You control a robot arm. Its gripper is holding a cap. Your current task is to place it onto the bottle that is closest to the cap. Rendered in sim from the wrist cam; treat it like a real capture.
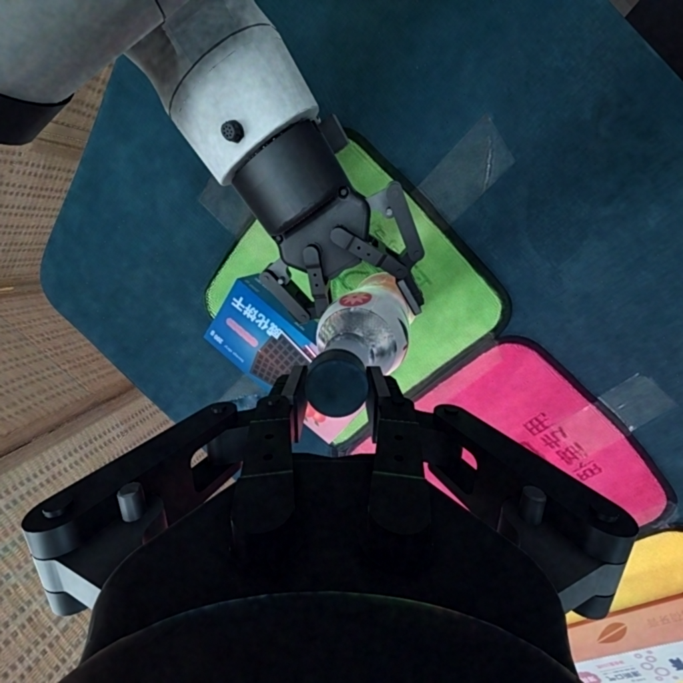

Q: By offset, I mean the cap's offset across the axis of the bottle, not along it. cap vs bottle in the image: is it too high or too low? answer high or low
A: low
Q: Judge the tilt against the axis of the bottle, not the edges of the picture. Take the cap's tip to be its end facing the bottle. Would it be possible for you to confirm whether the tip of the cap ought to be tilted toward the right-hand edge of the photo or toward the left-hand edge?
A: It ought to be tilted toward the right-hand edge.
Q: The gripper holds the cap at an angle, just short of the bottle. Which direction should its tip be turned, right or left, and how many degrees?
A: Right, 15.5 degrees
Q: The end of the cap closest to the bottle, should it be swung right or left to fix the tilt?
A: It should be swung right.
